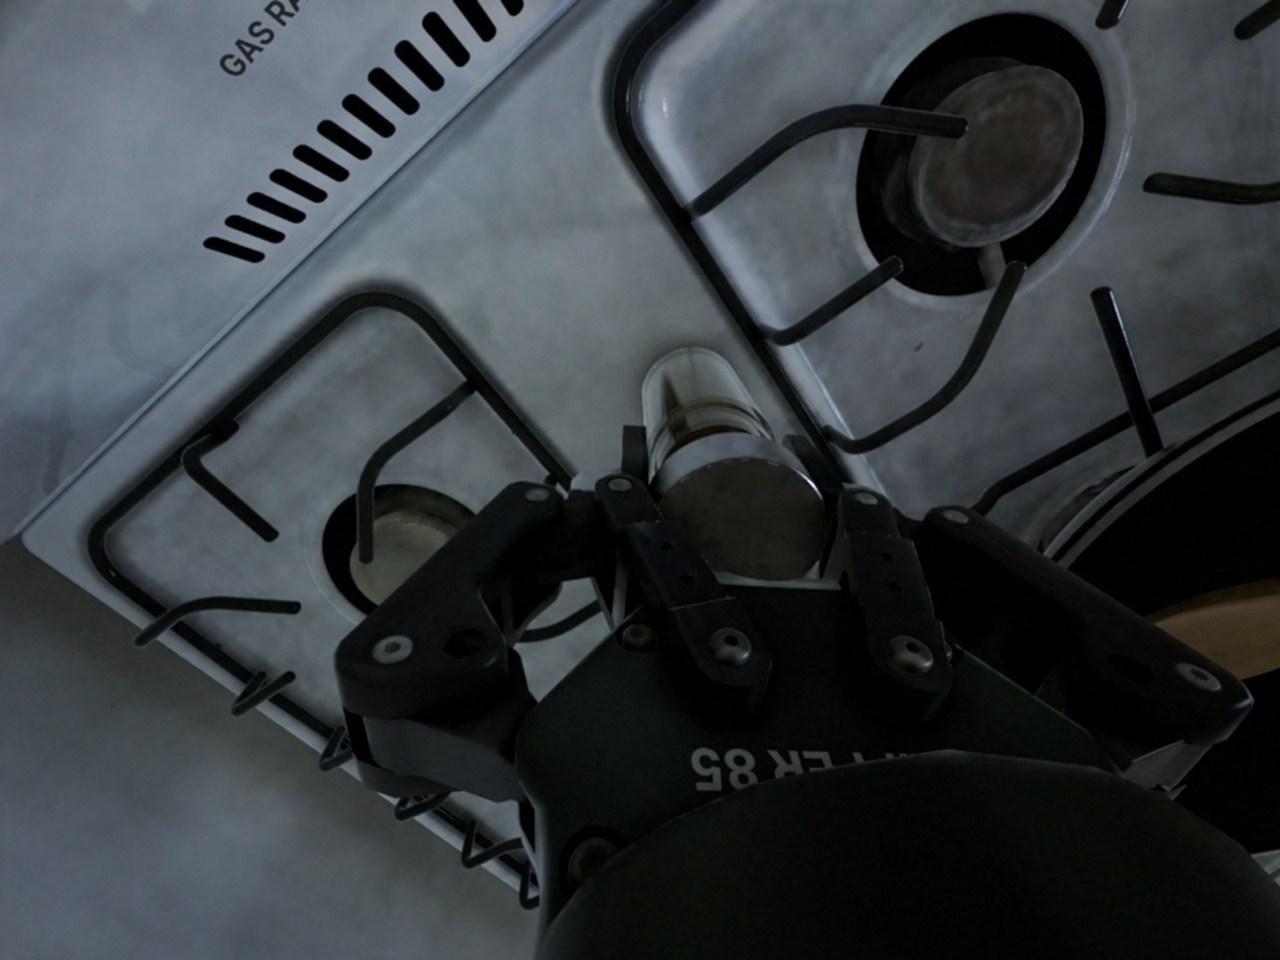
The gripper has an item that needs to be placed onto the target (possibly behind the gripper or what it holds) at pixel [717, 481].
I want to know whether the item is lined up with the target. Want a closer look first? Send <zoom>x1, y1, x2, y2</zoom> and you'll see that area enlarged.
<zoom>530, 330, 820, 620</zoom>
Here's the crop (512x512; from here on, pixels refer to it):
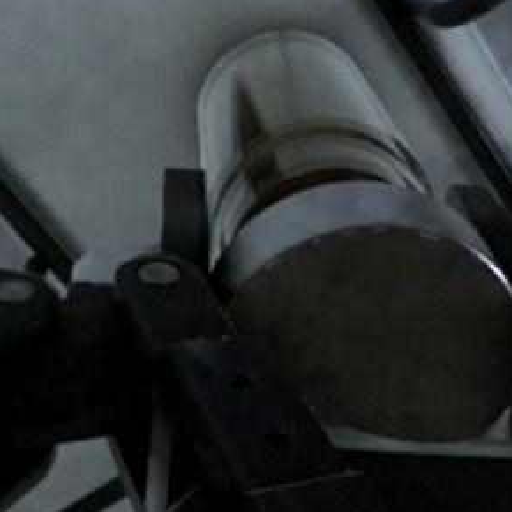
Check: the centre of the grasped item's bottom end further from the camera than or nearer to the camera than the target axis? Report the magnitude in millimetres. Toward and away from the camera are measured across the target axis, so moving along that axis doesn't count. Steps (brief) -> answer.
Leading end at [347, 317], target at [330, 266]
Gap along the axis ≈ 20.7 mm
Pushed straight on, it lands at [329, 258]
Its miss has a component of 8.7 px nearer to the camera
Scale that way ≈ 5.28 px/mm
Offset = 8.7 / 5.28 = 1.6 mm
Final answer: nearer, 1.6 mm
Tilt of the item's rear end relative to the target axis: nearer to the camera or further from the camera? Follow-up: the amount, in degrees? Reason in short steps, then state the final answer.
If it were straight, the item would be seen about 30° from end-on
It's seen about 33° from end-on
Its rear end leans 33 - 30 = 3° further from the camera, so its leading end points nearer to the camera
Final answer: further, 3°
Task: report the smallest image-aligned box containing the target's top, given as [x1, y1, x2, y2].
[215, 157, 445, 365]
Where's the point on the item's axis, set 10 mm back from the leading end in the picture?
[359, 353]
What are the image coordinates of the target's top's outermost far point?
[360, 360]
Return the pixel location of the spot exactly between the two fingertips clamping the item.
[317, 221]
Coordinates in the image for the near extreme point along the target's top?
[297, 163]
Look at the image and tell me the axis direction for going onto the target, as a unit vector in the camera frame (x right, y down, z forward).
[-0.01, -0.43, 0.90]
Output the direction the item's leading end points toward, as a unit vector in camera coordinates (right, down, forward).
[-0.03, -0.47, 0.88]
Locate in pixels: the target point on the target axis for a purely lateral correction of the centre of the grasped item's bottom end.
[349, 326]
